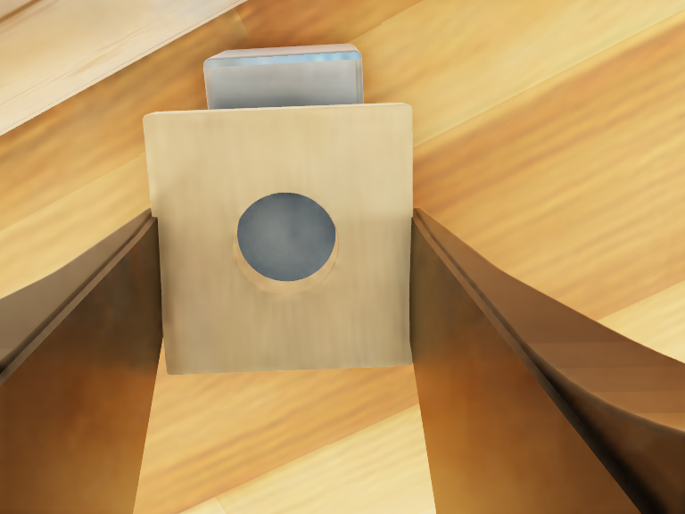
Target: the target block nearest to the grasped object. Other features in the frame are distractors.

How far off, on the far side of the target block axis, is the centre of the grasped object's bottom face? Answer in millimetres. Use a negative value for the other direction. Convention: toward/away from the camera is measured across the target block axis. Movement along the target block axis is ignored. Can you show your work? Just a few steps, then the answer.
Leading end at (285, 234), target block at (293, 214)
Gap along the axis ≈ 14.9 mm
Pushed straight on, it lands at (289, 212)
Its miss has a component of 1.1 px to the near side
Scale that way ≈ 4.89 px/mm
Offset = 1.1 / 4.89 = 0.2 mm
Final answer: -0.2
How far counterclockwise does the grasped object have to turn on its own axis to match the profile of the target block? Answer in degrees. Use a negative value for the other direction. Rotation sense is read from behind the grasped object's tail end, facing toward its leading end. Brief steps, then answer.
Across its leading end, its midline runs from (163, 239) to (405, 230)
Matched to the target block, that would run from (164, 243) to (405, 226)
So it's rolled about 2° clockwise
Final answer: 2
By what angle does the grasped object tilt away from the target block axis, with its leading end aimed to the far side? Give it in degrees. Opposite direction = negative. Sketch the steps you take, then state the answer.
Leading end at (285, 234)
10 mm back along its center line: (284, 247)
If it were straight, that would be at (282, 252)
The difference has a component of 5.0 px to the near side
At about 5.74 px/mm, that's 5.0 / 5.74 = 0.9 mm
Its tail end leans asin(0.9 / 10) = 5° that way, so its leading end points to the far side
Final answer: 5
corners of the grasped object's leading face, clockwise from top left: (152, 109), (405, 102), (406, 347), (174, 358)
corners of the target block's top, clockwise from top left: (199, 59), (361, 50), (375, 348), (234, 357)
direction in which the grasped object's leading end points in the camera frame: [-0.06, -0.24, 0.97]
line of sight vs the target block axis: 16 deg
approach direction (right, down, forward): [-0.03, -0.32, 0.95]
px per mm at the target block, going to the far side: 4.9
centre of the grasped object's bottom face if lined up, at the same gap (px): (290, 236)
